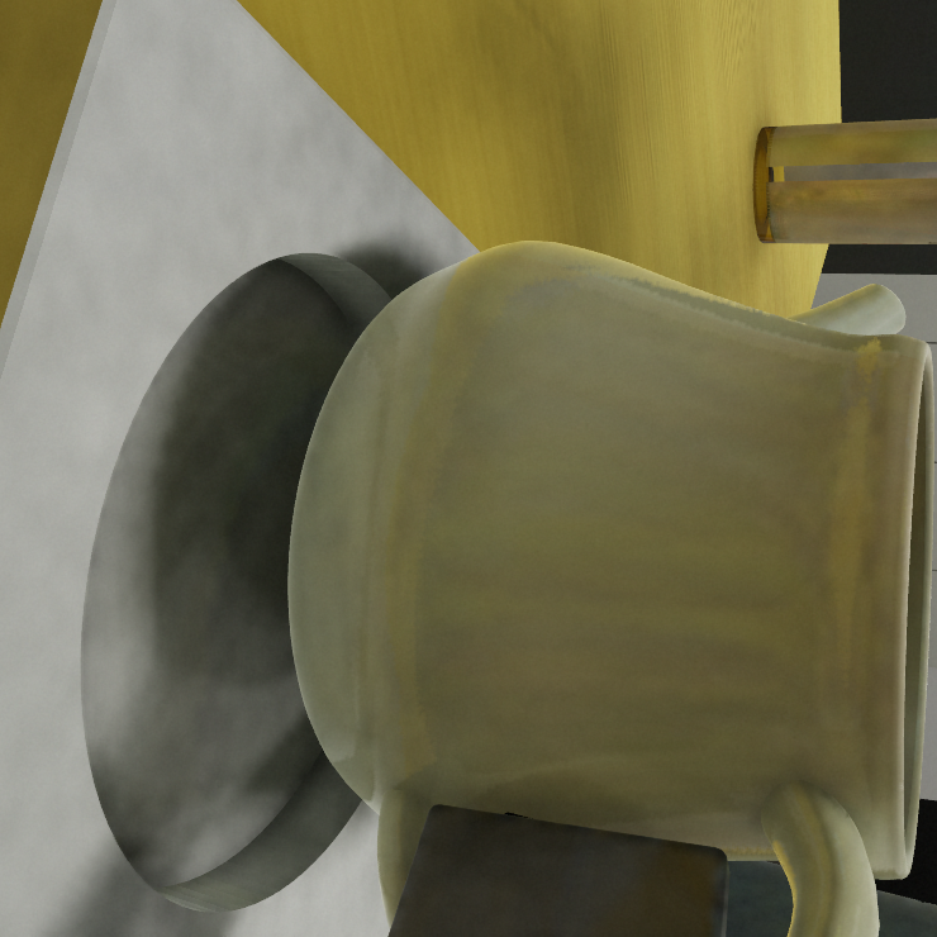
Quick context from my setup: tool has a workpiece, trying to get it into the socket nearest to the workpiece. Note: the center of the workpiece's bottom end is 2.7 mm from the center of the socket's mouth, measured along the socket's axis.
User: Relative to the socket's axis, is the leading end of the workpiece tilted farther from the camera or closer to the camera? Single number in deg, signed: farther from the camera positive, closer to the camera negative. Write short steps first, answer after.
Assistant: If it were straight, the workpiece would be seen about 63° from end-on
It's seen about 62° from end-on
Its tail end leans 63 - 62 = 1° closer to the camera, so its leading end points farther from the camera
Final answer: 1
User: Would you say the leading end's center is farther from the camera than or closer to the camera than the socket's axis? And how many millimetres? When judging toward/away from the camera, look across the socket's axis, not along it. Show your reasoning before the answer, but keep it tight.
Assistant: Leading end at [405, 522], socket at [308, 563]
Gap along the axis ≈ 2.7 mm
Pushed straight in, it lands at [389, 520]
Its miss has a component of 73.6 px farther from the camera
Scale that way ≈ 3.41 px/mm
Offset = 73.6 / 3.41 = 21.6 mm
Final answer: 21.6 mm farther
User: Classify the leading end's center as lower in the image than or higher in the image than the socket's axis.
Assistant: Higher
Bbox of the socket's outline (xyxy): [82, 254, 442, 911]
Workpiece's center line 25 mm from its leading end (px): [561, 545]
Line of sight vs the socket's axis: 59°
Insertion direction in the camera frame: [-0.89, -0.02, 0.45]
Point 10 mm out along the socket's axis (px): [373, 574]
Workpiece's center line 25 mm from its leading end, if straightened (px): [562, 543]
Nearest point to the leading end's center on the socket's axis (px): [325, 566]
